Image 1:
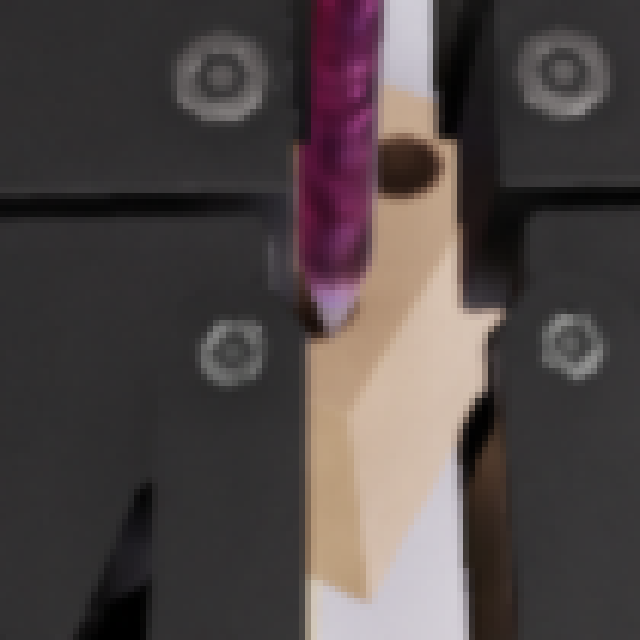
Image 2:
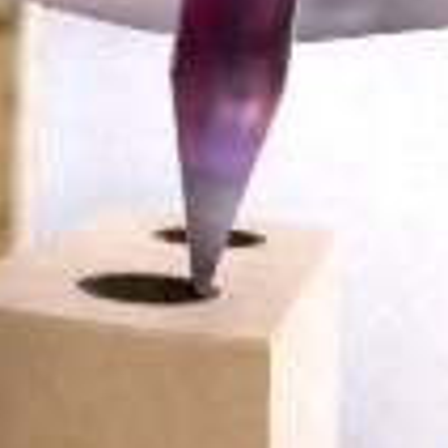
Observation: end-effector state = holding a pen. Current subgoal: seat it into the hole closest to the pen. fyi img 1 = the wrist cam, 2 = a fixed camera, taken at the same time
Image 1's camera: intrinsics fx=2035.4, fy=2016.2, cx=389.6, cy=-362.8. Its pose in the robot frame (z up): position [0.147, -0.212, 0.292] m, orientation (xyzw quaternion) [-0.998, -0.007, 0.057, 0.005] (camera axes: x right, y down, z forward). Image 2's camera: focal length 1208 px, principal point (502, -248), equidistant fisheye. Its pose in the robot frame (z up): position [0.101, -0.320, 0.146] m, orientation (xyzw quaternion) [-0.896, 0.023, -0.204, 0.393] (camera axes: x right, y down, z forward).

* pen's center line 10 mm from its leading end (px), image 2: (218, 151)
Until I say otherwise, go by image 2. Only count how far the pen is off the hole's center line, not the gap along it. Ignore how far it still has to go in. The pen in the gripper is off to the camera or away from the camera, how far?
To the camera, 4 mm.
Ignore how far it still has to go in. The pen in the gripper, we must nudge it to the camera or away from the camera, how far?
Away from the camera, 4 mm.
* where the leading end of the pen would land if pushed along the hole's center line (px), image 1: (333, 341)
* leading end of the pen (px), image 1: (332, 335)
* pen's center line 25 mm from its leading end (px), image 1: (336, 194)
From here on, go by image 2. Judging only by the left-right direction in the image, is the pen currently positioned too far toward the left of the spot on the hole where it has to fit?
No
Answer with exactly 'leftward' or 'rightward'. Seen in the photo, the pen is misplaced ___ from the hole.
rightward
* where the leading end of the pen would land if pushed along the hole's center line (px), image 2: (200, 305)
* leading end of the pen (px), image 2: (200, 291)
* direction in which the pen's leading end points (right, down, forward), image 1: [-0.03, 0.80, 0.60]
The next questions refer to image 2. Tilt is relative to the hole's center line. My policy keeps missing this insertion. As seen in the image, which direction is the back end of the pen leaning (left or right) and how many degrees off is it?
Right, 6 degrees
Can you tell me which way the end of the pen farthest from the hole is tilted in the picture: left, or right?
Right
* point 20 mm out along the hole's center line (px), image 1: (298, 187)
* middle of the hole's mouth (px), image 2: (148, 288)
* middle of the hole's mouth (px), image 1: (312, 304)
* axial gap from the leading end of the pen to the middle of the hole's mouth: 1 mm
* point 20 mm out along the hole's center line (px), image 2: (158, 14)
